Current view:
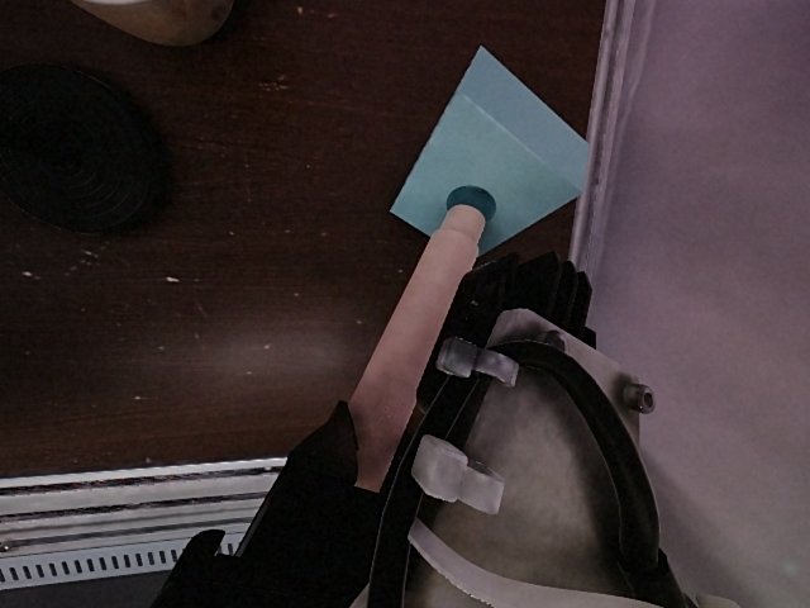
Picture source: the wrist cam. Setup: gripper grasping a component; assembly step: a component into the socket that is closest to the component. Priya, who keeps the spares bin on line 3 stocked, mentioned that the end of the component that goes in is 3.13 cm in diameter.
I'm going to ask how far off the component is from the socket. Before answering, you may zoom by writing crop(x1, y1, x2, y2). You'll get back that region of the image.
crop(320, 150, 560, 390)
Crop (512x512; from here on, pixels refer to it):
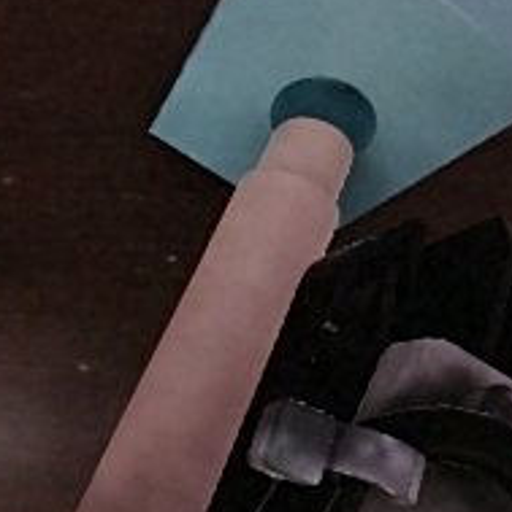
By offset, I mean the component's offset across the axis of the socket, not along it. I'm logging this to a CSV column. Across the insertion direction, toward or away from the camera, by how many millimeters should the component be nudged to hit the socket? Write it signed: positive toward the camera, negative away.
3.4
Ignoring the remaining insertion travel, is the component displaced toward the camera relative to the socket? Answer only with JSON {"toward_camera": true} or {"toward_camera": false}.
{"toward_camera": false}
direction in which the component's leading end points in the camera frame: [0.42, -0.89, 0.17]
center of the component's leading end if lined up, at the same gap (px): [316, 135]
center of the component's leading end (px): [314, 143]
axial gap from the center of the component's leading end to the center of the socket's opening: 0.51 cm
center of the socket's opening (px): [321, 122]
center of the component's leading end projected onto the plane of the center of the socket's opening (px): [319, 131]
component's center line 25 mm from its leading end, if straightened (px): [291, 207]
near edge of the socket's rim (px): [337, 79]
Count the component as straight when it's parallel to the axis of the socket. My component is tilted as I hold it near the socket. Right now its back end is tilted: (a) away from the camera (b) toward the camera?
a
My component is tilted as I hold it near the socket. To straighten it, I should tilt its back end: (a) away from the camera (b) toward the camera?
b
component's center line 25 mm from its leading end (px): [282, 213]
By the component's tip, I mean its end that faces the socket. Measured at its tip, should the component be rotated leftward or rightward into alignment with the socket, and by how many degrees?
Leftward, 4°
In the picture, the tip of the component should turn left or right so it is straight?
left
